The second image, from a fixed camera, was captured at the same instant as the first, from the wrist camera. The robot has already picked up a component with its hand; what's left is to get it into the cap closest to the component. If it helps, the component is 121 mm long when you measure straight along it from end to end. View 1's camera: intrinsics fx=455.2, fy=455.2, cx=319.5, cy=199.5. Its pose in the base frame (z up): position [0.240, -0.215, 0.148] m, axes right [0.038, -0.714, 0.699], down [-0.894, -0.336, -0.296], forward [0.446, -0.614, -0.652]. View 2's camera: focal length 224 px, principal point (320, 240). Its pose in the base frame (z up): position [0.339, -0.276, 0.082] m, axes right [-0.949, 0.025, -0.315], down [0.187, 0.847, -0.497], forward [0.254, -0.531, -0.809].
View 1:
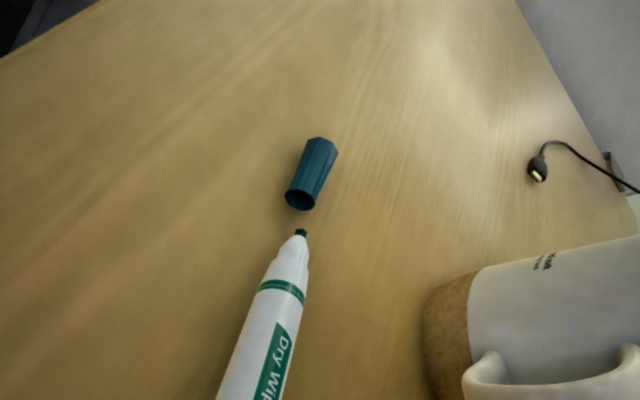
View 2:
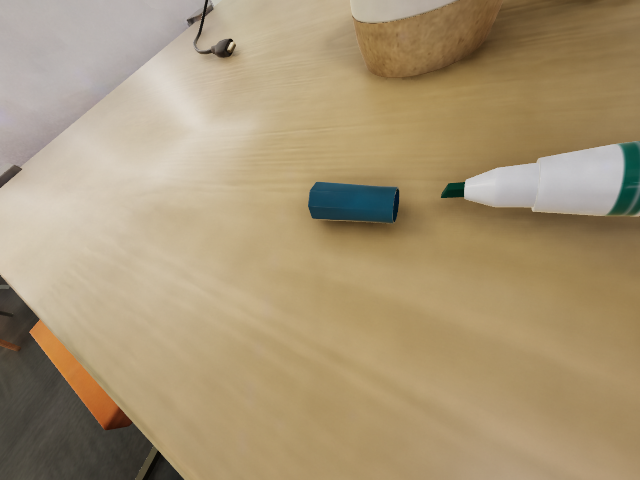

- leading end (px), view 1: (300, 229)
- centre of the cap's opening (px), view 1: (299, 199)
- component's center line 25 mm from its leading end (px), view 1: (287, 271)
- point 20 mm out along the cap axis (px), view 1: (284, 233)
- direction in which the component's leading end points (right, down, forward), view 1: [0.17, -0.60, 0.78]
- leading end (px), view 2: (440, 192)
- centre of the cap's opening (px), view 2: (396, 205)
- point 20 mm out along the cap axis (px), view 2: (455, 208)
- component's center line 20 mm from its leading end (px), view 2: (514, 188)
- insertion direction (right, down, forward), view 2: [-0.89, -0.12, 0.44]
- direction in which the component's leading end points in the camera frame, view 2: [-0.79, -0.07, 0.61]
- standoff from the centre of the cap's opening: 14.7 mm
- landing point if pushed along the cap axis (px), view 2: (397, 191)
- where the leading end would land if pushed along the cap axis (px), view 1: (310, 204)
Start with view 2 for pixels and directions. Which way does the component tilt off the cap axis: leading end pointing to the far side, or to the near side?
far side
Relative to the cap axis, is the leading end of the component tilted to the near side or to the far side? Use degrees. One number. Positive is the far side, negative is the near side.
+11
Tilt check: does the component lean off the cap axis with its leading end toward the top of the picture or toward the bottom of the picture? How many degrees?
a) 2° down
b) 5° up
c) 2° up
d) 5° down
d
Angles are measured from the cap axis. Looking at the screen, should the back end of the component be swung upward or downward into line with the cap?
downward
